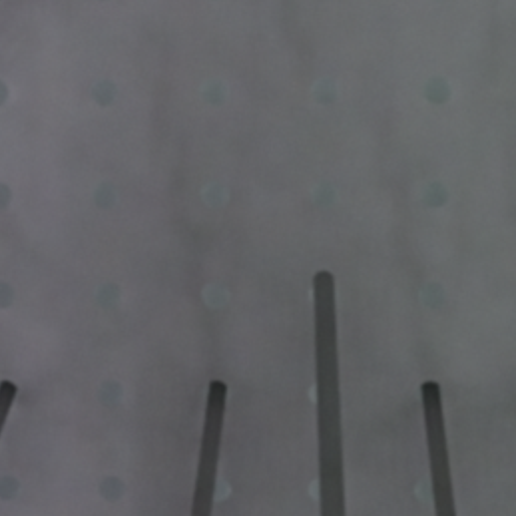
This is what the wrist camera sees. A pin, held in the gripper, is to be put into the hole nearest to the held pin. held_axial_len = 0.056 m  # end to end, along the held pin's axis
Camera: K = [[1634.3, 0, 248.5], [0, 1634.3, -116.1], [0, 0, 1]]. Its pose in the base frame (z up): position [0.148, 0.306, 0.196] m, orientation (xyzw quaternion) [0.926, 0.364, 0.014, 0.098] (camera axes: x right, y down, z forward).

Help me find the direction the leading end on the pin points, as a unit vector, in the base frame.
[-0.17, 0.14, -0.98]

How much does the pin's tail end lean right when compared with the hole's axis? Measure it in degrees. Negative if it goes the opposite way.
+1

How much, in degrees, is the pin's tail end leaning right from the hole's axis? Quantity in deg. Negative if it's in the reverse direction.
+1

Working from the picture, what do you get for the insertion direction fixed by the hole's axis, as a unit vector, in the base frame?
[0.00, 0.00, -1.00]

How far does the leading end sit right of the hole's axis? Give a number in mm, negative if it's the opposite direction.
-0.1

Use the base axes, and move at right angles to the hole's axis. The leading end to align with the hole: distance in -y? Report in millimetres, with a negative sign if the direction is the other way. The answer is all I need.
-0.3

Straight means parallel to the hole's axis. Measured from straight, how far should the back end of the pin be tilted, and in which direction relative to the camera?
12°, toward the camera

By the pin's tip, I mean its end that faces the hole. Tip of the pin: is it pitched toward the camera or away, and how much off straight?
Toward, 12°

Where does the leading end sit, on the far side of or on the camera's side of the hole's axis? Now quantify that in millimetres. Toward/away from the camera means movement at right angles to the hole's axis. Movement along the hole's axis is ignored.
Far side, 0.4 mm

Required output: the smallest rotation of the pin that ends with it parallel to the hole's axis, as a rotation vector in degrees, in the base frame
[-8, -10, 0]

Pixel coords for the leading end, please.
x=323, y=275

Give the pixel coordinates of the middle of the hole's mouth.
x=324, y=194

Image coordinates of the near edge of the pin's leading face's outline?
x=323, y=266

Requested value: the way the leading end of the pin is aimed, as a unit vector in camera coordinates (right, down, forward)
[0.02, -0.40, 0.92]

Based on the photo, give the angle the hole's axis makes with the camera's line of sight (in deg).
22°

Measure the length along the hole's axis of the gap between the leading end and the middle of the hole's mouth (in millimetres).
16.2 mm

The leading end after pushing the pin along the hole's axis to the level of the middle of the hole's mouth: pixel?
x=323, y=198

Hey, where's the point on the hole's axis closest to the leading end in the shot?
x=324, y=270

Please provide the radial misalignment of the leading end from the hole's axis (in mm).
0.4 mm
